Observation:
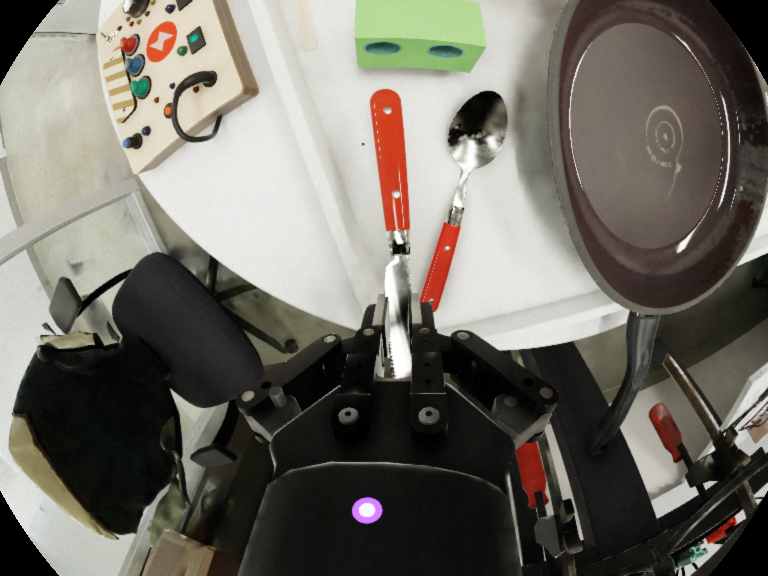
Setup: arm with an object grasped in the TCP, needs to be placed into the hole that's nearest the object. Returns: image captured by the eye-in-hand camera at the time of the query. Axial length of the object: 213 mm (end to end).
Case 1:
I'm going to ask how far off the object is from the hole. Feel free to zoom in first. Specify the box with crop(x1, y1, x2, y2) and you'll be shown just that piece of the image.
crop(260, 0, 480, 220)
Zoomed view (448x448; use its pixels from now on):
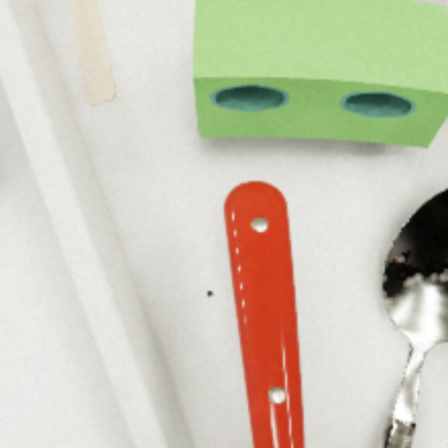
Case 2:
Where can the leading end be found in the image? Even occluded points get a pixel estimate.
x=252, y=182
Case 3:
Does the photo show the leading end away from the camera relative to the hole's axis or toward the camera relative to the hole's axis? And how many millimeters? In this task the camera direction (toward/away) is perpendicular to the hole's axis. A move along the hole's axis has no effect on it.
12.3 mm away
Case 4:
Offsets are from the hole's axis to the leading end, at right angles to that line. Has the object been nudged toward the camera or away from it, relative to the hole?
Away from it
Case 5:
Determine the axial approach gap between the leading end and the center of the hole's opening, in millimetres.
23.6
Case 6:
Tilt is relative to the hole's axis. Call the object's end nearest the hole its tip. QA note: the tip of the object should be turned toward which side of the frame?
Right
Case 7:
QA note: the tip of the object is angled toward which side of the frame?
Left
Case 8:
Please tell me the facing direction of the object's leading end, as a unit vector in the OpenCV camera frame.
[-0.09, -0.97, -0.21]
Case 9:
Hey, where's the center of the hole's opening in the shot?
x=249, y=98
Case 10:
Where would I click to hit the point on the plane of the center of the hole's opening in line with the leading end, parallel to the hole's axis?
x=251, y=119
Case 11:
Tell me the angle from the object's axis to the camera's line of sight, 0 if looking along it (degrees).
64
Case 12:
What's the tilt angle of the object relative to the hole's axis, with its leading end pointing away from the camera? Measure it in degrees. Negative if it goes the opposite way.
-1
